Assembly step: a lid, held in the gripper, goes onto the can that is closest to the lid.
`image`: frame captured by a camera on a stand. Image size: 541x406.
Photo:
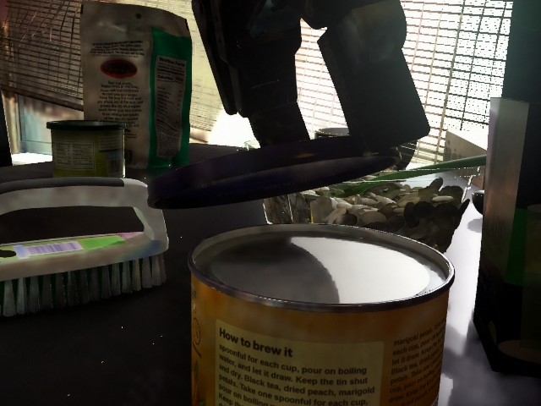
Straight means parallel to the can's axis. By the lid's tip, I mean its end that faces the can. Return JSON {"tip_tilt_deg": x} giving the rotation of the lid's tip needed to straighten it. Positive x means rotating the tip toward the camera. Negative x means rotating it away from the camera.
{"tip_tilt_deg": -16}

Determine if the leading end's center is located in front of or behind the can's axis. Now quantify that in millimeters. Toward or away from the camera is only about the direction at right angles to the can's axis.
16.8 mm behind

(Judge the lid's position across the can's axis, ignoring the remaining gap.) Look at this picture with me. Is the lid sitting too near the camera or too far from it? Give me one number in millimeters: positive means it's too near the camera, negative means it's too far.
-16.8 mm

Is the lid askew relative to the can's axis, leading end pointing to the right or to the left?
right

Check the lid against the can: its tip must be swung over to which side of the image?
Left

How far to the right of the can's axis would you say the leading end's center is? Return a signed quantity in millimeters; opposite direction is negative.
-16.0
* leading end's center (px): (275,186)
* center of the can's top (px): (319,254)
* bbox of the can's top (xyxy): [188, 222, 455, 304]
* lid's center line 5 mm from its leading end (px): (272,172)
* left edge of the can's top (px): (189,248)
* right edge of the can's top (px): (451,259)
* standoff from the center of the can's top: 19.4 mm
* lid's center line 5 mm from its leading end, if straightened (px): (275,172)
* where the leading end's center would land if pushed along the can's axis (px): (273,238)
